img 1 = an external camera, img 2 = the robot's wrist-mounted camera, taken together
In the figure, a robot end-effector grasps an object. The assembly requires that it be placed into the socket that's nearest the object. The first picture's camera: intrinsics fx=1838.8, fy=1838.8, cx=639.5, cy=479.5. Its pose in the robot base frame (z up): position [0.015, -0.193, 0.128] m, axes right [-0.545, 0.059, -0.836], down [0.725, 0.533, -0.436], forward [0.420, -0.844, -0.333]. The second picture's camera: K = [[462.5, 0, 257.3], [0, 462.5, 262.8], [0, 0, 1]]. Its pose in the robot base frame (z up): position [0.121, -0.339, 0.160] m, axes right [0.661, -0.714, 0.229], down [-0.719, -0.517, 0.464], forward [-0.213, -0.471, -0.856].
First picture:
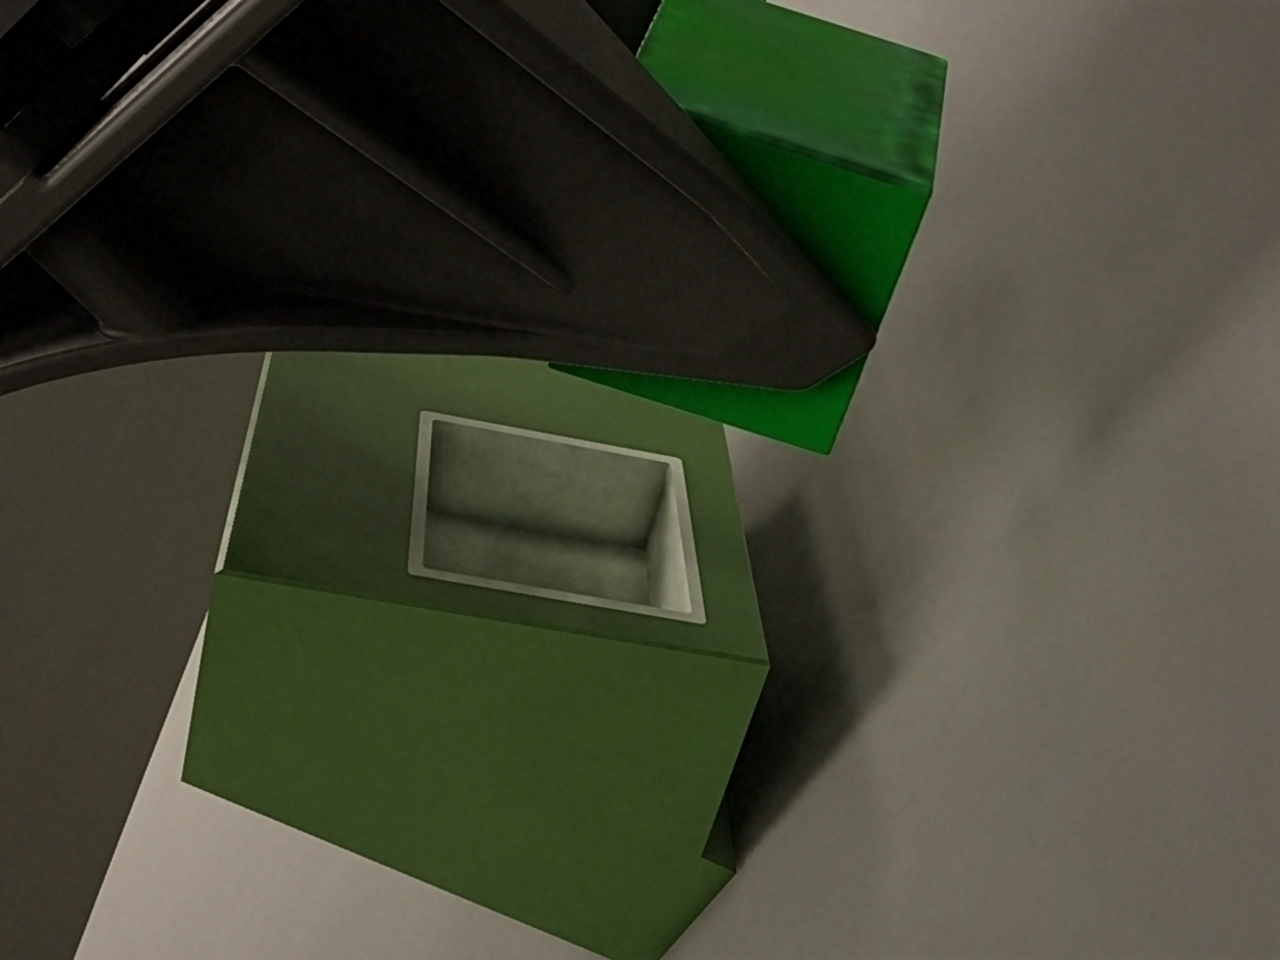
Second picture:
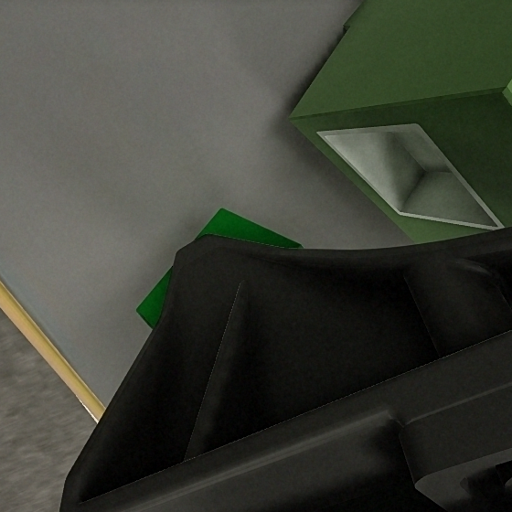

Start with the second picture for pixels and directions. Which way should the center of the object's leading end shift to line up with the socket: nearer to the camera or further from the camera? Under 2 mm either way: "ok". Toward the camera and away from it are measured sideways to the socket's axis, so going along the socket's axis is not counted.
nearer

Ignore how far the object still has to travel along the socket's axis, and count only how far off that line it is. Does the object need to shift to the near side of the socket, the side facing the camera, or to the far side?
near

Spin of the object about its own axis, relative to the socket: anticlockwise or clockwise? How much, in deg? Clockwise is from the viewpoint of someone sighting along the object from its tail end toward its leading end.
clockwise, 13°

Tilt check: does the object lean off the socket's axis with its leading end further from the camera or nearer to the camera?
further

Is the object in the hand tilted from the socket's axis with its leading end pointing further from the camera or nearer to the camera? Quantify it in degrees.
further, 4°

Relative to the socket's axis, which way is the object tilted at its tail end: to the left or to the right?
left

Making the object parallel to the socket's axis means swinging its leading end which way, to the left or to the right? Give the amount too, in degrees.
left, 5°
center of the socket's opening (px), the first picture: x=555, y=511
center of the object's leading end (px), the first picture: x=710, y=336
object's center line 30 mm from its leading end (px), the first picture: x=774, y=140
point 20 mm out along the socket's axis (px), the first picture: x=587, y=395
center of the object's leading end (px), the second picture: x=293, y=262
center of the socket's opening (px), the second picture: x=406, y=179
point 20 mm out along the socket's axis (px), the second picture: x=368, y=237
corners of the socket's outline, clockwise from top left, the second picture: x=323, y=135, x=416, y=129, x=499, y=227, x=399, y=211
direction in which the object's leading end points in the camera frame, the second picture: [0.62, -0.77, 0.13]
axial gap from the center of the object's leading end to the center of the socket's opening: 3.7 cm
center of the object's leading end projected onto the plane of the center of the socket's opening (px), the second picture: x=360, y=160
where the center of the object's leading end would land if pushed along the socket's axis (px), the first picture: x=641, y=558

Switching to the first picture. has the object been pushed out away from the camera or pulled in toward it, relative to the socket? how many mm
pulled in toward the camera, 6 mm

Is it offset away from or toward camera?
Toward
